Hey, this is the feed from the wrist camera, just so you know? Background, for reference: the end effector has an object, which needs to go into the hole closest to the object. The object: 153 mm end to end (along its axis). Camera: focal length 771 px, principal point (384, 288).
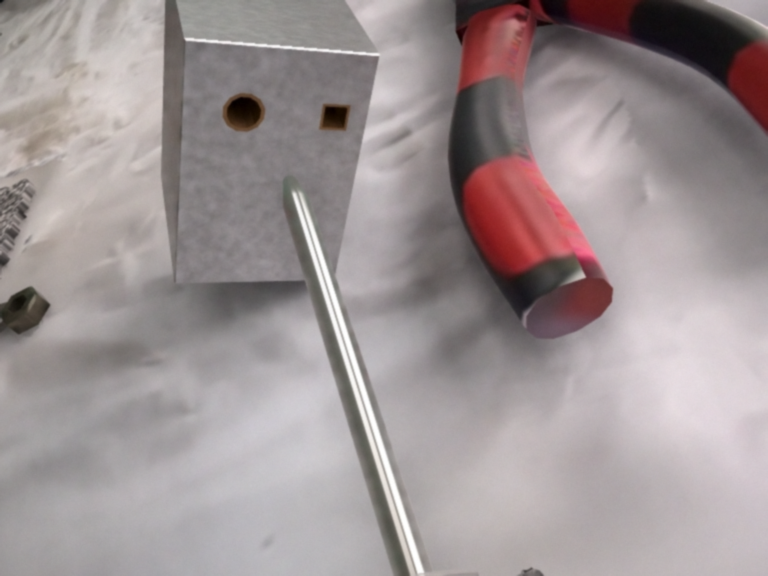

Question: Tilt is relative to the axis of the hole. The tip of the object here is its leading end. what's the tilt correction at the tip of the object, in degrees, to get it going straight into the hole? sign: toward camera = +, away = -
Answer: -9.8°

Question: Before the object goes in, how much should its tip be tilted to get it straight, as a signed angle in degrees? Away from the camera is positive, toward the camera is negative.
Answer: +9.8°

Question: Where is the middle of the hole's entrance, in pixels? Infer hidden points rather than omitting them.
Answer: (243, 112)

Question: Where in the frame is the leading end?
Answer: (289, 180)

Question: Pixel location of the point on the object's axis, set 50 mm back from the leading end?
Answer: (363, 414)

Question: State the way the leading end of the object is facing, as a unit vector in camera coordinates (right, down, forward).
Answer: [-0.28, -0.75, 0.59]

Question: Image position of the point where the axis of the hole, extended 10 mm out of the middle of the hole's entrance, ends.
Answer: (251, 136)

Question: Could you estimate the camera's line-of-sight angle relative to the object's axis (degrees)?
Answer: 43.8 degrees

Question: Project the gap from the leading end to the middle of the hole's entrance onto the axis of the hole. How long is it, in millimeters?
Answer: 29 mm

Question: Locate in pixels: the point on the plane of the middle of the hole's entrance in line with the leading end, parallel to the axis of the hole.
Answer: (263, 106)
